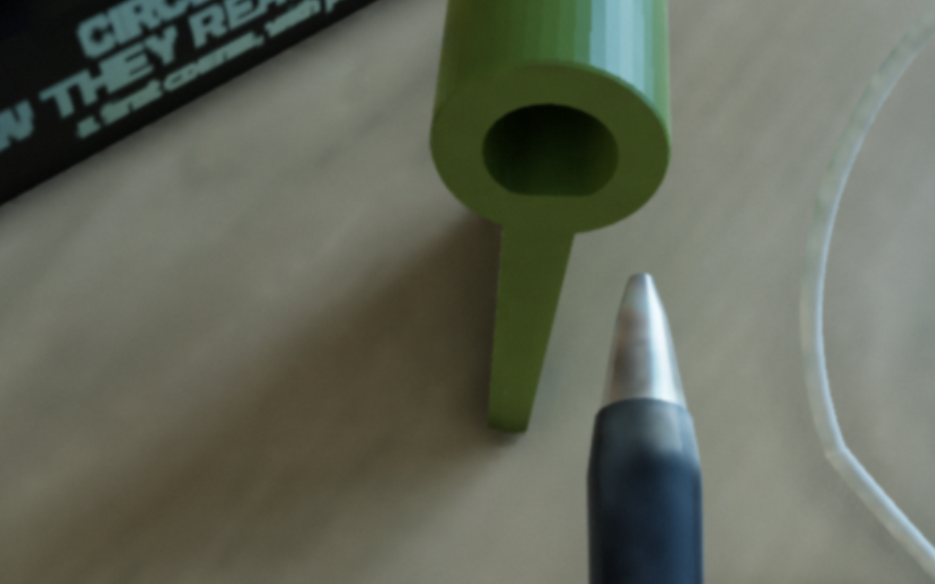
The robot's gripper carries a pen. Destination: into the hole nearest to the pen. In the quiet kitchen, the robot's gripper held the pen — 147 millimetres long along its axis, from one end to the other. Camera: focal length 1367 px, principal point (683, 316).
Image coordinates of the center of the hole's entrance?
(550, 155)
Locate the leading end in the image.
(641, 280)
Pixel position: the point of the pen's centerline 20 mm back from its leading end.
(640, 458)
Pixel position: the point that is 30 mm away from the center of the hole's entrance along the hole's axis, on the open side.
(539, 364)
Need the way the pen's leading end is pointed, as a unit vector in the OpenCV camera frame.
[-0.01, -0.85, 0.53]
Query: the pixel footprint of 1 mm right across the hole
8.7
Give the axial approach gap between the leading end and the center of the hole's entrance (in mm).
23.7
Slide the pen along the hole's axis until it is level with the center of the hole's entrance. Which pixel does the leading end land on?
(640, 119)
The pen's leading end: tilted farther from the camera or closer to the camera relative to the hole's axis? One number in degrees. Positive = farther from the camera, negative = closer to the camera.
-7
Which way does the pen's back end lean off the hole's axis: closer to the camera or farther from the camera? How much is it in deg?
7° farther
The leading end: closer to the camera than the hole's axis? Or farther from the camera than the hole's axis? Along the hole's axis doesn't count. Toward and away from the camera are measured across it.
closer
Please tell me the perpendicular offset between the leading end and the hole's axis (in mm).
11.8
